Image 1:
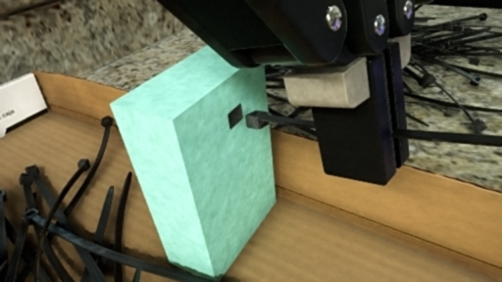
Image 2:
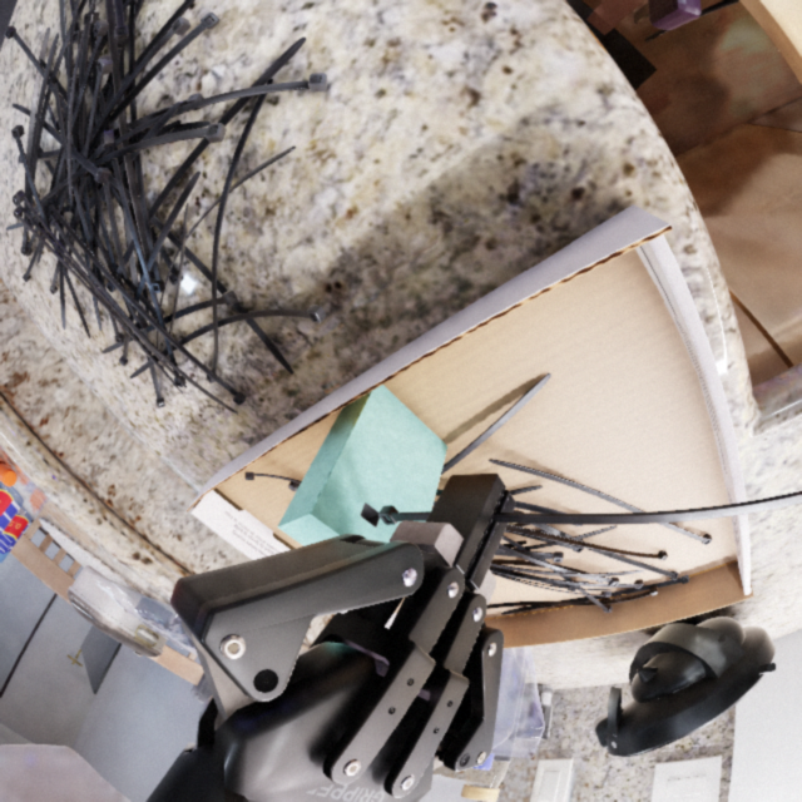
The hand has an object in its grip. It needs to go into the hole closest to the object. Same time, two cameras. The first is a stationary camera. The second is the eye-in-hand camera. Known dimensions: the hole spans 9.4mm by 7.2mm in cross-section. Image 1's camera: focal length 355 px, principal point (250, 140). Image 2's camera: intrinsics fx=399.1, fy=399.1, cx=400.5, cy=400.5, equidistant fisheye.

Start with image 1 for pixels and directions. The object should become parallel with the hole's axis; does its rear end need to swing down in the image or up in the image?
down

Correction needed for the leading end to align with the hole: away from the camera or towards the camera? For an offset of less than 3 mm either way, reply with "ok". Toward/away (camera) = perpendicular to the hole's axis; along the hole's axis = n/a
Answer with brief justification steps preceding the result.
Image 1: leading end at (250, 118), hole at (235, 116)
Image 2: leading end at (383, 515), hole at (370, 515)
Let g be the gap along the axis, d the offset away from image 1's camera, and s the offset downward in image 1
s ≈ -0.5 mm
In image 1 it looks 5.9 mm out along the axis: 0.85 g + 0.52 d = 5.9
In image 2 it looks 2.1 mm across the axis (down is positive): -1.0 d - 0.07 s = 2.1
Solving: g = 8.2 mm, d = -2.1 mm
=> ok

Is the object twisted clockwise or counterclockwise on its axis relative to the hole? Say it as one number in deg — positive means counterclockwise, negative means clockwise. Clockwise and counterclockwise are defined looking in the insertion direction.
-9

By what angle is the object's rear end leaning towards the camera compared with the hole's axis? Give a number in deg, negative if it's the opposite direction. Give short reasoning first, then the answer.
If it were straight, the object would be seen about 61° from end-on
It's seen about 47° from end-on
Its rear end leans 61 - 47 = 14° towards the camera, so its leading end points away from the camera
=> 14

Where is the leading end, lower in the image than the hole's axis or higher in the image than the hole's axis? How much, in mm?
higher, 0.5 mm

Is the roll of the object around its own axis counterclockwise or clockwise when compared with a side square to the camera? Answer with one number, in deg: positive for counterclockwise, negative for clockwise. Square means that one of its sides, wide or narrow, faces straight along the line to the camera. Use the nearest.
24
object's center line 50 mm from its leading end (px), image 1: (371, 134)
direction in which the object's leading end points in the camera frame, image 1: [-0.73, -0.14, 0.67]
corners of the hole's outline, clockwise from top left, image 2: (365, 503), (380, 514), (375, 527), (360, 515)
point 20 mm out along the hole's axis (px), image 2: (400, 503)
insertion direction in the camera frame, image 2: [-0.68, 0.42, 0.60]
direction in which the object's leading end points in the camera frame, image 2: [-0.71, 0.19, 0.68]
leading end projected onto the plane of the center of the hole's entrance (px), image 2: (371, 519)
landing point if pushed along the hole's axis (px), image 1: (233, 114)
